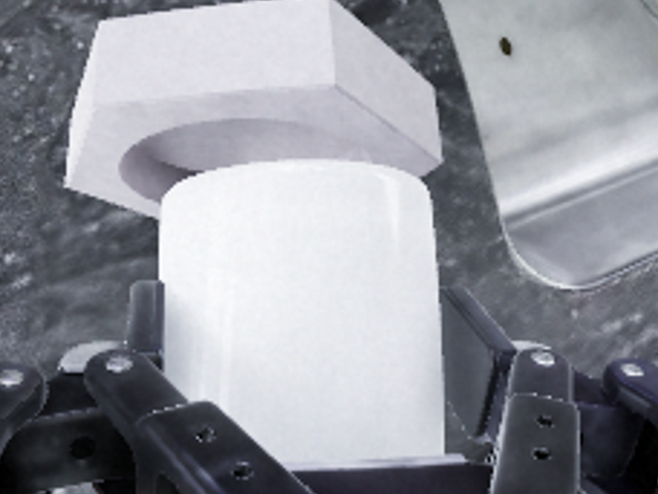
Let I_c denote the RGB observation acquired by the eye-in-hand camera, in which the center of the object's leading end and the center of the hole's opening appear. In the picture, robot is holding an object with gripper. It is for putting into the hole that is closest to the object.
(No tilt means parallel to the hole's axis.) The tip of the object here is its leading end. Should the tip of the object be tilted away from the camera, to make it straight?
Yes

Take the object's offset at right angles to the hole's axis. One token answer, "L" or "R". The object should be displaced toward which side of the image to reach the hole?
L

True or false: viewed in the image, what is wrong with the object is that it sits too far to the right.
True

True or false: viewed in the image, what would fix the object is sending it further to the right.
False

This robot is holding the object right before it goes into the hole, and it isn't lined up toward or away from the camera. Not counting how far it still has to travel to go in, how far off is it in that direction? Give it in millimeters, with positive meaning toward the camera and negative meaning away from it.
+13.1 mm
